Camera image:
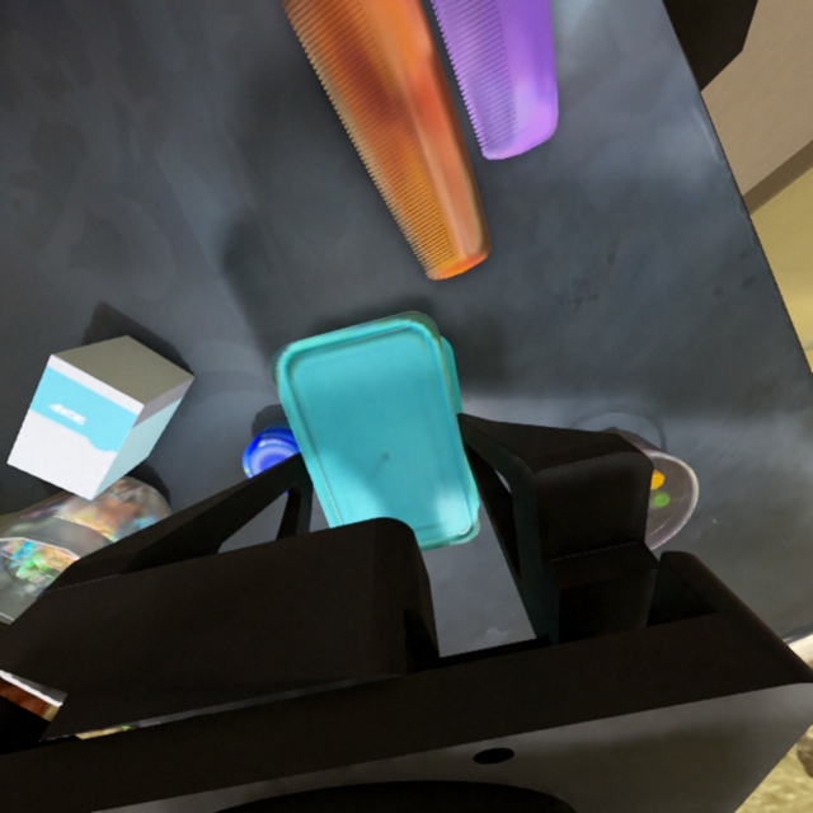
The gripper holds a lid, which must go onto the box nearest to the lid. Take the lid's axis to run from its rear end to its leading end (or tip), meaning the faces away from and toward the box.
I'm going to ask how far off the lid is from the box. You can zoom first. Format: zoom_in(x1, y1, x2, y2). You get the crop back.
zoom_in(120, 230, 590, 700)
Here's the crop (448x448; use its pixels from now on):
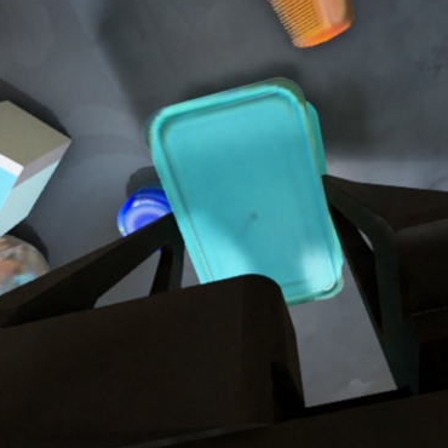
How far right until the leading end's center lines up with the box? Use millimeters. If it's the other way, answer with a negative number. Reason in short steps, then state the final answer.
Leading end at [252, 209], box at [268, 211]
Gap along the axis ≈ 14.1 mm
Pushed straight on, it lands at [253, 194]
Its miss has a component of 14.9 px left
Scale that way ≈ 1.92 px/mm
Offset = 14.9 / 1.92 = 7.8 mm
Final answer: 7.8
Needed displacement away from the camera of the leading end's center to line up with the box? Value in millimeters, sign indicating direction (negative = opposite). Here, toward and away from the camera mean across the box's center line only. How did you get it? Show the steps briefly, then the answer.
Leading end at [252, 209], box at [268, 211]
Gap along the axis ≈ 14.1 mm
Pushed straight on, it lands at [253, 194]
Its miss has a component of 17.0 px towards the camera
Scale that way ≈ 1.66 px/mm
Offset = 17.0 / 1.66 = 10.2 mm
Final answer: 10.2
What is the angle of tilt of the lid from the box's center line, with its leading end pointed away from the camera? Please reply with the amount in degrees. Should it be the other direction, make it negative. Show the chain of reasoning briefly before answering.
If it were straight, the lid would be seen about 32° from end-on
It's seen about 25° from end-on
Its rear end leans 32 - 25 = 7° towards the camera, so its leading end points away from the camera
Final answer: 7
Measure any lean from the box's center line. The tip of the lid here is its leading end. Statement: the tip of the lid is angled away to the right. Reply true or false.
true
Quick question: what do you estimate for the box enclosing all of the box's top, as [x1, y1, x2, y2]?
[168, 94, 345, 296]
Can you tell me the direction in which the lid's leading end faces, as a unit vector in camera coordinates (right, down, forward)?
[-0.02, -0.29, 0.96]
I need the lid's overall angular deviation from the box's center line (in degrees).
7
